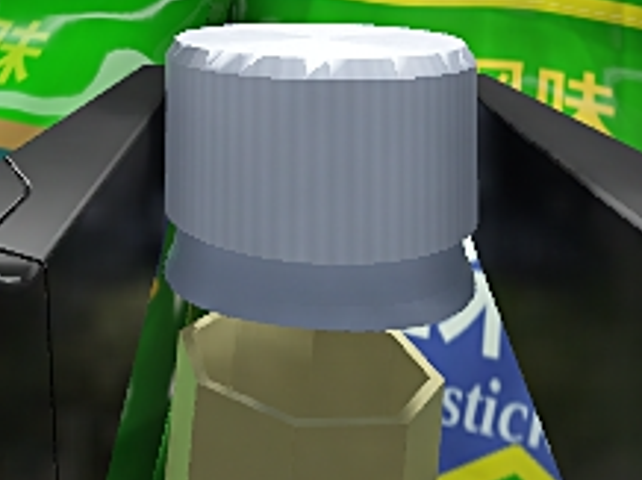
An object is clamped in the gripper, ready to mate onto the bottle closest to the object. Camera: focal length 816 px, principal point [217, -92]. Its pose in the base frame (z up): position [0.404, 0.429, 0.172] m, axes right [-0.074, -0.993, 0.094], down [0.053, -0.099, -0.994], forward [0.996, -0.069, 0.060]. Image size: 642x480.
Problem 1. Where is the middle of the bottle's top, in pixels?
[307, 354]
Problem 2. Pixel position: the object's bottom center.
[317, 258]
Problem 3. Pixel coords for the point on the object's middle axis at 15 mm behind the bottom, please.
[317, 132]
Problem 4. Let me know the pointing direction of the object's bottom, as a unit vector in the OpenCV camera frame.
[-0.01, 1.00, -0.04]
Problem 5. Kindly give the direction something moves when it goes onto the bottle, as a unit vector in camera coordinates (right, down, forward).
[-0.09, 0.99, -0.06]
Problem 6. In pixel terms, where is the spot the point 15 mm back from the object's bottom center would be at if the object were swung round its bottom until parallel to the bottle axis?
[328, 132]
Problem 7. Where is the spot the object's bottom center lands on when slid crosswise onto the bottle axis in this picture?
[315, 259]
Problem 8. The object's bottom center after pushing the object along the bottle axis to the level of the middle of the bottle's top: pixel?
[309, 353]
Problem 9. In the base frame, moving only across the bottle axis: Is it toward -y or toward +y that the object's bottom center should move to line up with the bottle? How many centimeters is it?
0.0 cm
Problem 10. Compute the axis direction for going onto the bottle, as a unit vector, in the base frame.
[0.00, 0.00, -1.00]
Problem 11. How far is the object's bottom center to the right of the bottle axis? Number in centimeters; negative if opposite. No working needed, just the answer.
0.0
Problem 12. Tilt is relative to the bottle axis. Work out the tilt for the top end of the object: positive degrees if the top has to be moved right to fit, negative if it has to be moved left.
+4.8°
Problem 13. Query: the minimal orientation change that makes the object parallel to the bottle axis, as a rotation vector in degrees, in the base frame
[5, 1, 0]
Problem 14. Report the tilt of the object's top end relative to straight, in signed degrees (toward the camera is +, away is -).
+2.0°
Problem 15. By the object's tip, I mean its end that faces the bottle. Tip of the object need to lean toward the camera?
Yes
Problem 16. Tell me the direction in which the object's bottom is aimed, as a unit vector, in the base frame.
[0.01, -0.09, -1.00]
